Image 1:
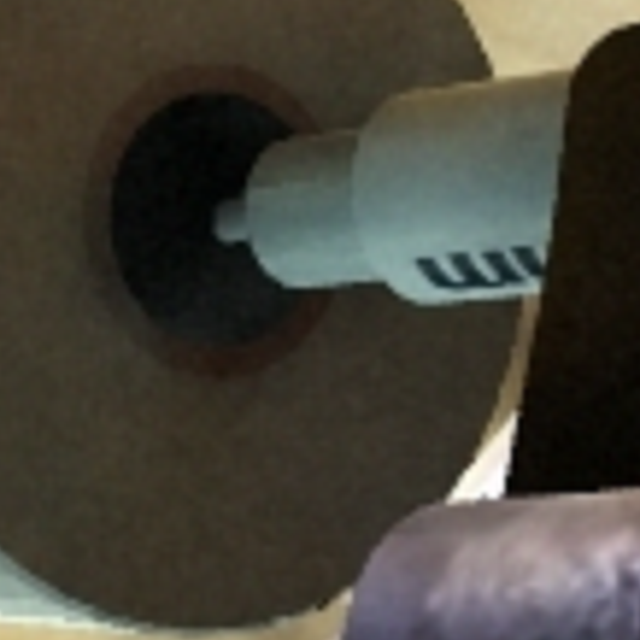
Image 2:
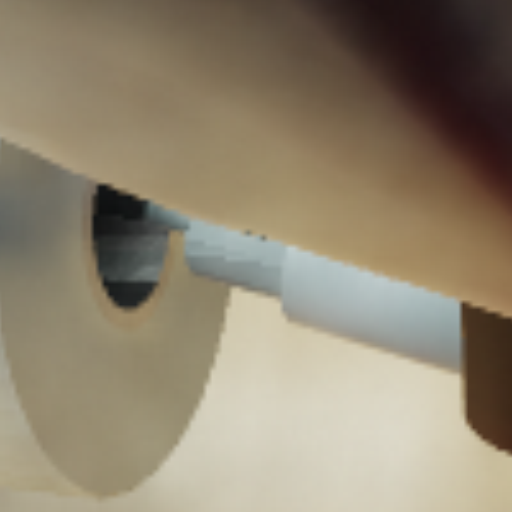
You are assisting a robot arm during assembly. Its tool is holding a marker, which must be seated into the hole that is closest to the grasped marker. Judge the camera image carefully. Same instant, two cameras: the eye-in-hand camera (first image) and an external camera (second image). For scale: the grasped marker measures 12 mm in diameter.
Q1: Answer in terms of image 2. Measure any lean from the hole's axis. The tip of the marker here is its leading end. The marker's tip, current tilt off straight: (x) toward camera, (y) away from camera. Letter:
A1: y
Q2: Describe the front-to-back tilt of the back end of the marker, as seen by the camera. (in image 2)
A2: Leaning toward the camera
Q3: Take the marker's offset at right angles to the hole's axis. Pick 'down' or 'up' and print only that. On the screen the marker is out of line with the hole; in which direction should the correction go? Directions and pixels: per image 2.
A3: down
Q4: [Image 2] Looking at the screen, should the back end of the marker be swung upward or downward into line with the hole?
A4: upward
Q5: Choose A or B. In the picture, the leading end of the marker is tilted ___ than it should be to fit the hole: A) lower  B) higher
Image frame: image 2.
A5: B
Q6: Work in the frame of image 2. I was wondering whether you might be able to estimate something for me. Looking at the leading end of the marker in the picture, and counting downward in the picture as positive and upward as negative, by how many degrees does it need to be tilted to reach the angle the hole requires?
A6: +12°
